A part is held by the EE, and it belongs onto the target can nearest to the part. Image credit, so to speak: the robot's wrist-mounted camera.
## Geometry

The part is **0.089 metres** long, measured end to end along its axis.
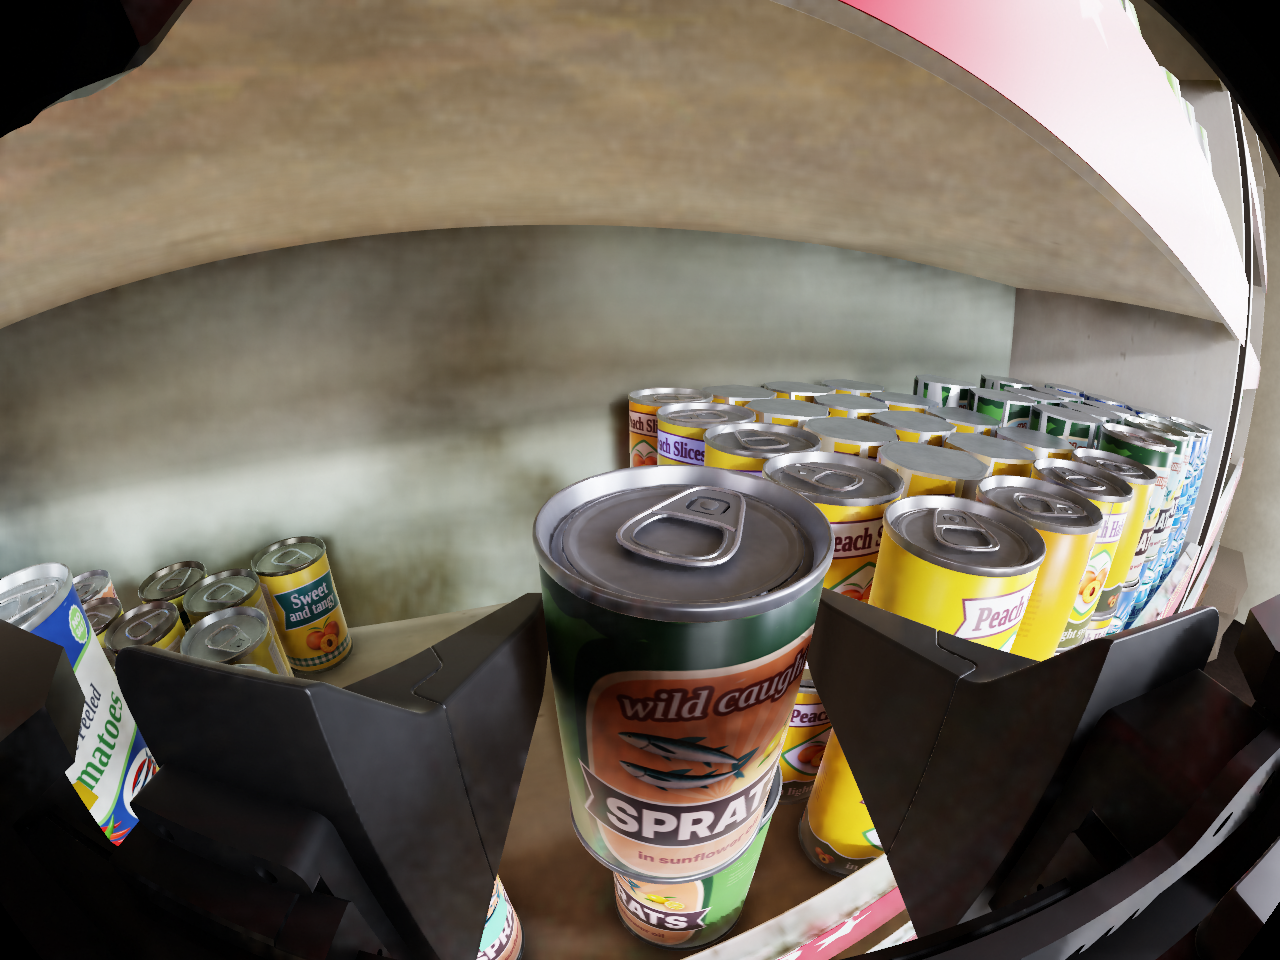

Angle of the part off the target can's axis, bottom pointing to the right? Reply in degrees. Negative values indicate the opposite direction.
-1
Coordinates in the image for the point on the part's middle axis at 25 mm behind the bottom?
(670, 749)
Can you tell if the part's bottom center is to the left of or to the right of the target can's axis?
left
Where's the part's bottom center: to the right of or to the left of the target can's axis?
left
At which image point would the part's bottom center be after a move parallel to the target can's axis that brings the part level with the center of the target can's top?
(666, 805)
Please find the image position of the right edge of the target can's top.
(782, 774)
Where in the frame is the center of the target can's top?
(693, 772)
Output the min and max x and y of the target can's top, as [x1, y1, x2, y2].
[602, 712, 782, 847]
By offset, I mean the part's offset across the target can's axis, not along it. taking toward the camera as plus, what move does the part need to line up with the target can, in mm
-13 mm
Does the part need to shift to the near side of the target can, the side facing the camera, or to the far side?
far
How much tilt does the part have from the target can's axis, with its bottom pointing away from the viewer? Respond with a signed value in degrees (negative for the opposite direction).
3
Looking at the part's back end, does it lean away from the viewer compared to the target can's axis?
no
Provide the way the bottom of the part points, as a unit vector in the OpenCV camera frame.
[0.00, 0.92, 0.38]
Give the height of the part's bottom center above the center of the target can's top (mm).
2
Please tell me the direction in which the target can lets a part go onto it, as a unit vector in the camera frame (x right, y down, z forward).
[0.01, 0.94, 0.34]
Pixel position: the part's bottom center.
(667, 801)
